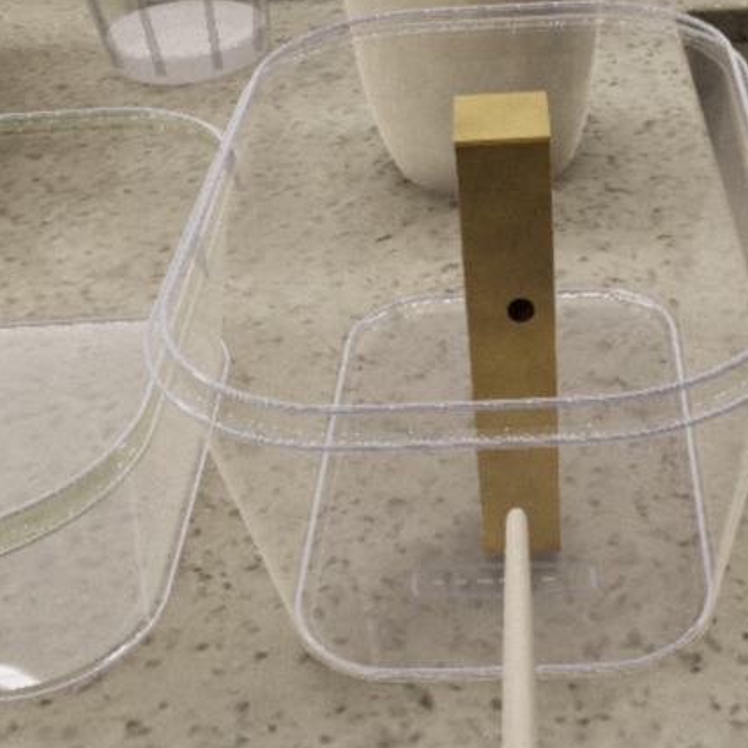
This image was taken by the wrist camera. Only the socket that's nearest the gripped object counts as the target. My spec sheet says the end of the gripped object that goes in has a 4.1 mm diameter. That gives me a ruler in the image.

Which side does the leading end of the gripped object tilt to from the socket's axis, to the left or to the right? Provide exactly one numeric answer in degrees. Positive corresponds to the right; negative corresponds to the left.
1

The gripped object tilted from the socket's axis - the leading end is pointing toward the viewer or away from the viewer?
toward

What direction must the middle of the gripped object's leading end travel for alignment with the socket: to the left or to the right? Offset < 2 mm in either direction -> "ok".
right
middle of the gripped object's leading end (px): [516, 512]
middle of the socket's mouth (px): [520, 310]
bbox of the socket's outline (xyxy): [507, 298, 534, 322]
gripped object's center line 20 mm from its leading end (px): [518, 598]
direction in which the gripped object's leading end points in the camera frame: [-0.01, -0.67, 0.74]
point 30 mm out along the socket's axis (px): [525, 394]
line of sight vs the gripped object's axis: 43°
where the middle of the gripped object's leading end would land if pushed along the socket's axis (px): [507, 311]
